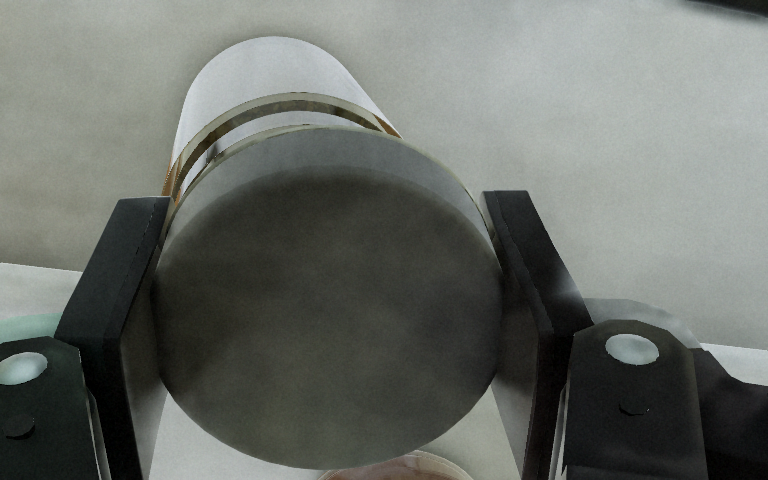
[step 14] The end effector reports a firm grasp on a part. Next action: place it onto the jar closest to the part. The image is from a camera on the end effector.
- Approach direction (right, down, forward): [-0.17, -0.34, 0.93]
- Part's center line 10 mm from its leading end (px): (330, 320)
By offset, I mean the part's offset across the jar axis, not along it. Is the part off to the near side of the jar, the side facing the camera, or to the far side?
far
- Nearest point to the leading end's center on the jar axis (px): (310, 280)
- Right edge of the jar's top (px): (436, 224)
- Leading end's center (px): (329, 279)
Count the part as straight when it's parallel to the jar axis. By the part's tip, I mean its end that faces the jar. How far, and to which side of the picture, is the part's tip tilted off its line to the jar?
7° to the right
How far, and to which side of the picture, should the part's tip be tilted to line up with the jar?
7° to the left
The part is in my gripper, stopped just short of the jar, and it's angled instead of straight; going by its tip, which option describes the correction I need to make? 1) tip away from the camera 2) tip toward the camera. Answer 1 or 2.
1
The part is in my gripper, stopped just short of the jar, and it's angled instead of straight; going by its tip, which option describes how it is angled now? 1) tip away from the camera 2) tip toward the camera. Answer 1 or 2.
2
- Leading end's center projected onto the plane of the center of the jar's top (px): (323, 258)
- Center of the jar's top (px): (305, 258)
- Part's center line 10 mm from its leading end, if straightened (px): (338, 310)
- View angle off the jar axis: 21°
